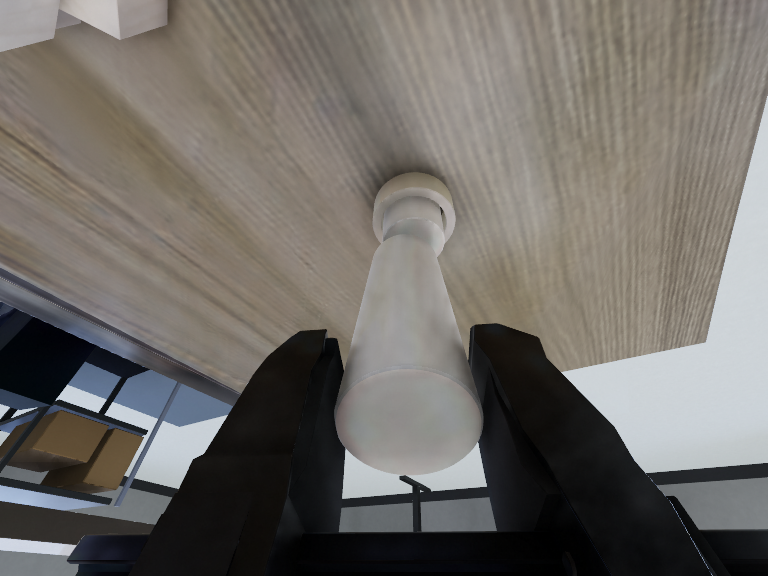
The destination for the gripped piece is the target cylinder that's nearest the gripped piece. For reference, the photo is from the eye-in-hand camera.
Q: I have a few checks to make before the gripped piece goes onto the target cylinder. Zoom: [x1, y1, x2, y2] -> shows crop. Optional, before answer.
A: [250, 90, 690, 530]
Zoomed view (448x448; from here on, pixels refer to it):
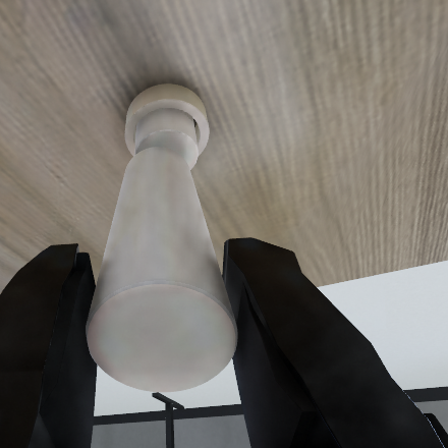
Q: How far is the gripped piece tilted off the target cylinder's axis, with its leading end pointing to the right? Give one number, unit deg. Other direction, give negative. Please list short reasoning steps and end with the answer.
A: Leading end at (157, 179)
50 mm back along its center line: (159, 237)
If it were straight, that would be at (159, 279)
The difference has a component of 1.9 px to the right
At about 3.12 px/mm, that's 1.9 / 3.12 = 0.6 mm
Its back end leans asin(0.6 / 50) = 1° that way, so its leading end points to the left
So: -1
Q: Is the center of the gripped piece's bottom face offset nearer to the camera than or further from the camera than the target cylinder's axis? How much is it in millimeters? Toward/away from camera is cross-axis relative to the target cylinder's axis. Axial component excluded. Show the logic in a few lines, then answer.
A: Leading end at (157, 179), target cylinder at (166, 156)
Gap along the axis ≈ 9.7 mm
Pushed straight on, it lands at (157, 164)
Its miss has a component of 7.6 px further from the camera
Scale that way ≈ 1.69 px/mm
Offset = 7.6 / 1.69 = 4.5 mm
So: further, 4.5 mm
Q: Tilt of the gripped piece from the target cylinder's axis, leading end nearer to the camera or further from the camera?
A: further
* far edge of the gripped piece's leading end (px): (158, 209)
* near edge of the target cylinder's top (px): (165, 129)
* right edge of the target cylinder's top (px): (198, 155)
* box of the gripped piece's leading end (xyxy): [124, 146, 190, 208]
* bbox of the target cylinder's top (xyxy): [134, 130, 198, 180]
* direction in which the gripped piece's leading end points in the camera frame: [0.05, -0.42, 0.91]
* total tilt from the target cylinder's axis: 22°
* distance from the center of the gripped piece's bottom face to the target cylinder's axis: 6.2 mm
